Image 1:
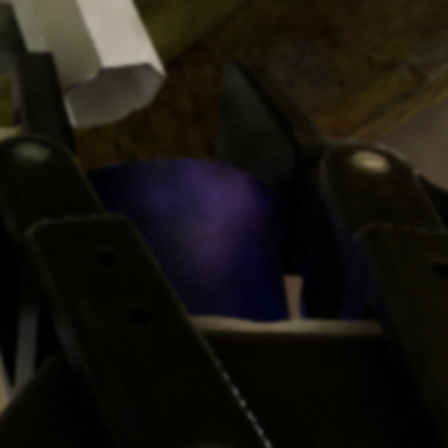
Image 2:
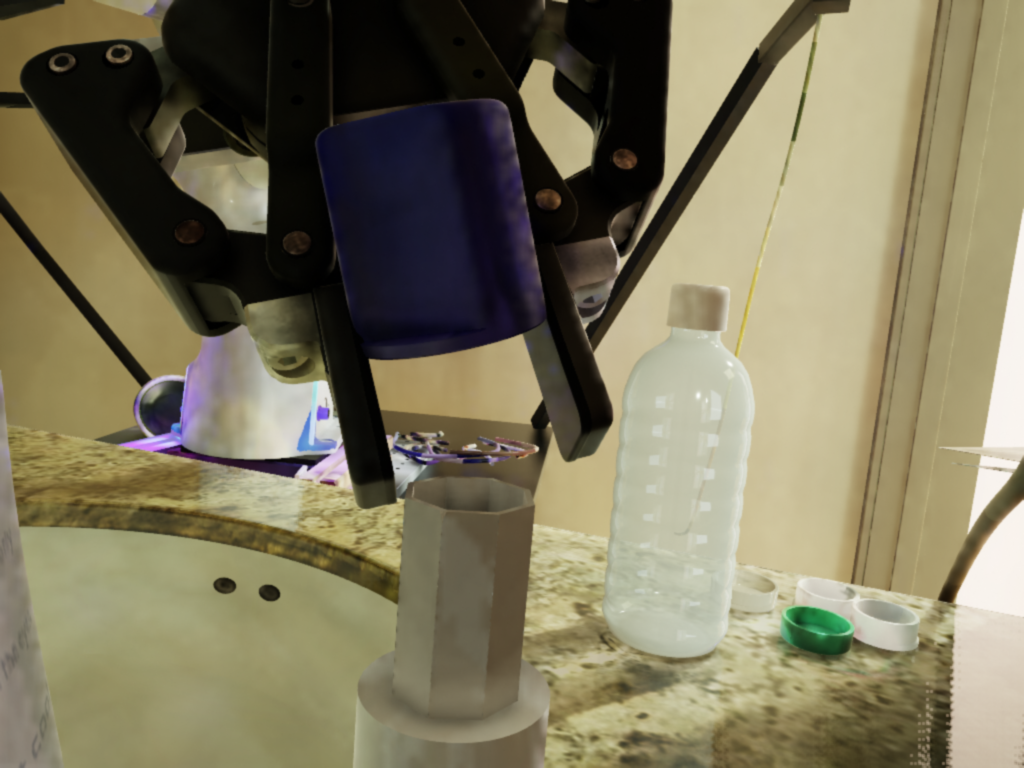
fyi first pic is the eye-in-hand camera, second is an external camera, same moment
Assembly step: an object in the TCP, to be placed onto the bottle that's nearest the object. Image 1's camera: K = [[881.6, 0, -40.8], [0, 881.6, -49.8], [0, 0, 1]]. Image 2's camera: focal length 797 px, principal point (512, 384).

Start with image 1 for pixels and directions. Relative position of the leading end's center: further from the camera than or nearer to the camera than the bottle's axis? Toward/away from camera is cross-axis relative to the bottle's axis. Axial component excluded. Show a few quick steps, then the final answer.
Image 1: leading end at (158, 200), bottle at (109, 96)
Image 2: leading end at (453, 333), bottle at (470, 493)
Let g be the gap along the axis, d the offset away from image 1's camera, and s the offset to the right in image 1
s ≈ 1.2 mm
In image 1 it looks 18.6 mm out along the axis: 0.9 g + 0.44 d = 18.6
In image 2 it looks 28.8 mm out along the axis: 0.96 g - 0.24 d + 0.14 s = 28.8
Solving: g = 26.7 mm, d = -12.4 mm
Answer: nearer

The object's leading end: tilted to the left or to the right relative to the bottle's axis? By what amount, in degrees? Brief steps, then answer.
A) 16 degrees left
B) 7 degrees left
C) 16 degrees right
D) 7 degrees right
Leading end at (158, 200)
10 mm back along its center line: (165, 261)
If it were straight, that would be at (182, 258)
The difference has a component of 17.1 px to the left
At about 6.31 px/mm, that's 17.1 / 6.31 = 2.7 mm
Its tail end leans asin(2.7 / 10) = 16° that way, so its leading end points to the right
Answer: C
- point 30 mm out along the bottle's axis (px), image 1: (168, 243)
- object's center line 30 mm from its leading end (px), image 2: (420, 167)
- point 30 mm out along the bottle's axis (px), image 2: (483, 322)
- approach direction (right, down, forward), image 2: [-0.08, 0.99, 0.14]
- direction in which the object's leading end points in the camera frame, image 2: [0.17, 0.95, 0.25]
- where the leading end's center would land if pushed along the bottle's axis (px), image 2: (443, 474)
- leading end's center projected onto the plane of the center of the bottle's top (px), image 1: (103, 66)
